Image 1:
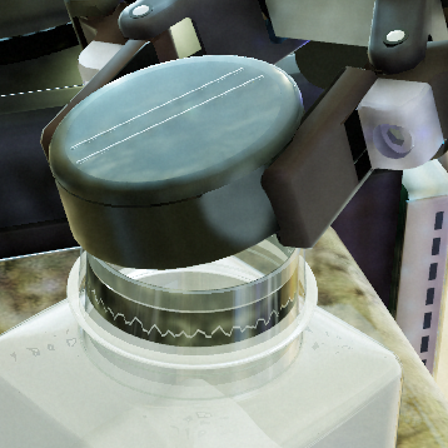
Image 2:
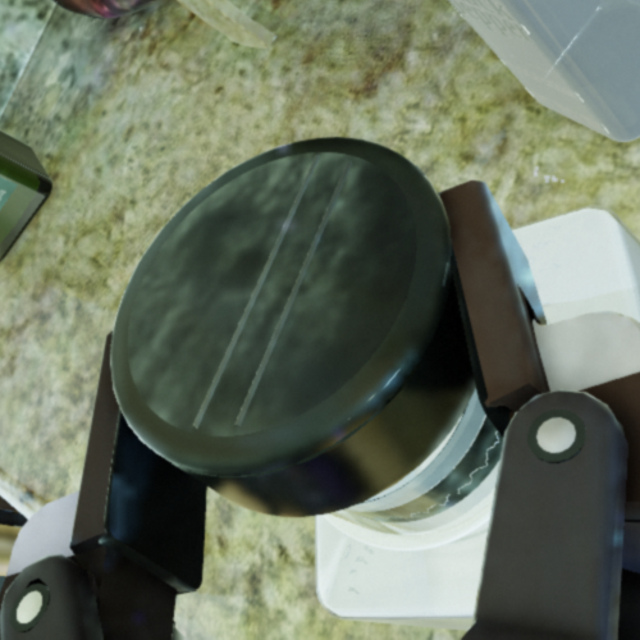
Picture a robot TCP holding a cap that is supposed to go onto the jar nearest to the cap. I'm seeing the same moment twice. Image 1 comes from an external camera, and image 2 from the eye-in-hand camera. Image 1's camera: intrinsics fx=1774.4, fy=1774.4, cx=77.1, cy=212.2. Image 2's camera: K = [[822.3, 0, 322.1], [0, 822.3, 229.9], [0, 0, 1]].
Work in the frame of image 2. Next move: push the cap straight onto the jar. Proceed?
No. Tilt the cap's back end 14 degrees down in the image and 4 degrees away from the camera, pivoting on its leading end. Then push it straight on.
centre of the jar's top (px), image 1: (193, 228)
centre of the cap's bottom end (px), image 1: (193, 195)
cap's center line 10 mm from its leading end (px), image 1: (182, 156)
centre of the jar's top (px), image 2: (354, 360)
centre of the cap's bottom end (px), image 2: (324, 345)
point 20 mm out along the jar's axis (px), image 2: (276, 323)
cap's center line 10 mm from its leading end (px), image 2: (294, 313)
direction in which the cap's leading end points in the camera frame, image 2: [0.45, 0.57, 0.69]
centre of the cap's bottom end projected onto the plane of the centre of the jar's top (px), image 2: (355, 359)
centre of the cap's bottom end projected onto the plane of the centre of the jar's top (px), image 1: (192, 227)

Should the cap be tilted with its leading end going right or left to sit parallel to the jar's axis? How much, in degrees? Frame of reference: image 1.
14 degrees left

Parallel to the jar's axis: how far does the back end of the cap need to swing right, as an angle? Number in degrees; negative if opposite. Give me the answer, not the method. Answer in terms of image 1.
14
